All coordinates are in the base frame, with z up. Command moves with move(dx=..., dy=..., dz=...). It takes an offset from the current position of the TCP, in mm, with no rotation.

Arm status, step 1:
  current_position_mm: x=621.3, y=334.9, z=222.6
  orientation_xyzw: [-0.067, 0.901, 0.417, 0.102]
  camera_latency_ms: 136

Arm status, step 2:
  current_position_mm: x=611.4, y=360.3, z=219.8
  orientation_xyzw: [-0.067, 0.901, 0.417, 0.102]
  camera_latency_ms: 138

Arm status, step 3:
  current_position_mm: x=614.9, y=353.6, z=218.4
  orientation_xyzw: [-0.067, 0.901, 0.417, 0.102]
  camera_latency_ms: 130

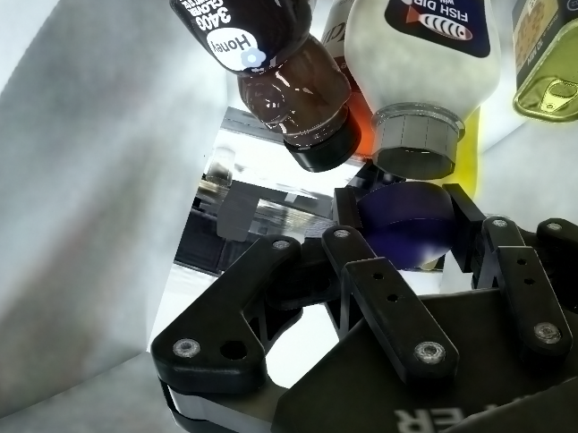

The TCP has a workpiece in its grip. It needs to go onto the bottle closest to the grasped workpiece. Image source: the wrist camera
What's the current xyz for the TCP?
x=614.9, y=353.6, z=218.4

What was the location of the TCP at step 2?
x=611.4, y=360.3, z=219.8

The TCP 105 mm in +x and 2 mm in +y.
move(dx=105.0, dy=2.0, dz=0.0)
